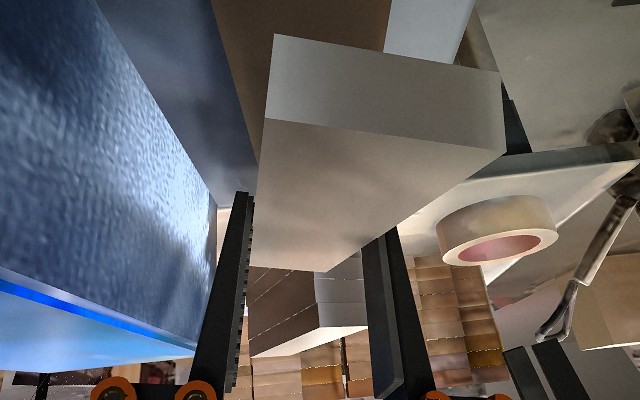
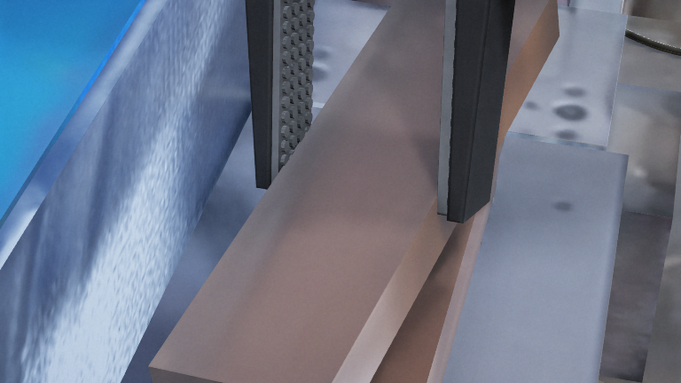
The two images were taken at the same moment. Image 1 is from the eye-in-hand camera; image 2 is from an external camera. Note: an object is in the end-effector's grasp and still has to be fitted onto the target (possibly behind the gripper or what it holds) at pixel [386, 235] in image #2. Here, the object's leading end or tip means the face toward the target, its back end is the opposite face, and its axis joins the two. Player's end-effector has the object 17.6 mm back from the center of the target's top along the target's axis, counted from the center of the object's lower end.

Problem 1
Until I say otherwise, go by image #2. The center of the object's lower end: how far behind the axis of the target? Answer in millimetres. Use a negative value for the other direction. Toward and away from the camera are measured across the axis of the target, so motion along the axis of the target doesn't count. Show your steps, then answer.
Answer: Image #2: leading end at [381, 206], target at [386, 235]
Image #1: leading end at [314, 194], target at [310, 139]
Let g be the gap along the axis, d the offset away from image #2's camera, and s the offset to the right in image #2
s ≈ -2.2 mm
In image #2 it looks 7.7 mm out along the axis: 0.82 g + 0.57 d = 7.7
In image #1 it looks 21.3 mm out along the axis: 0.83 g - 0.55 d - 0.07 s = 21.3
Solving: g = 17.6 mm, d = -11.8 mm
Final answer: -11.8
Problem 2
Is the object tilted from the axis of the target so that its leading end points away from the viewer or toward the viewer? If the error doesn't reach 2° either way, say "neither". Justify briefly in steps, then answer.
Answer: Leading end at [381, 206]
10 mm back along its center line: [376, 178]
If it were straight, that would be at [383, 176]
The difference has a component of 2.1 px toward the viewer
At about 2.04 px/mm, that's 2.1 / 2.04 = 1.0 mm
Its back end leans asin(1.0 / 10) = 6° that way, so its leading end points away from the viewer
Final answer: Away
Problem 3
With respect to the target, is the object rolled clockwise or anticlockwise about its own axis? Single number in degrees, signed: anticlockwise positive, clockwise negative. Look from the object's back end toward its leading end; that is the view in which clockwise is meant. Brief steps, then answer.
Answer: Across its leading end, its midline runs from [306, 194] to [458, 220]
Matched to the target, that would run from [301, 203] to [462, 210]
So it's rolled about 11° clockwise
Final answer: -11
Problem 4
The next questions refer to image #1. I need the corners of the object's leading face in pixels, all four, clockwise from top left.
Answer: [274, 33], [499, 72], [327, 243], [251, 236]
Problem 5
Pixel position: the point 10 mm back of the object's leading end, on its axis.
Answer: [313, 218]
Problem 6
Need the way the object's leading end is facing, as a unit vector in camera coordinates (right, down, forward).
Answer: [0.06, -0.95, 0.31]
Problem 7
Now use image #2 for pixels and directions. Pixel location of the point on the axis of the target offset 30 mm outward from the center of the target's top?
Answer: [394, 146]
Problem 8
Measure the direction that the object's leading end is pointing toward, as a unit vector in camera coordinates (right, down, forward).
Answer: [0.13, 0.77, 0.62]
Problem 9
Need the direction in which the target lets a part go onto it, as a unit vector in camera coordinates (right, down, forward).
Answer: [-0.05, 0.83, 0.56]
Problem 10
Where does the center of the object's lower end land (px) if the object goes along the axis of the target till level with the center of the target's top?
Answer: [377, 259]
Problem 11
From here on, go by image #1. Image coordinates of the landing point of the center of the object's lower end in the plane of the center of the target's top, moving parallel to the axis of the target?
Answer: [310, 155]
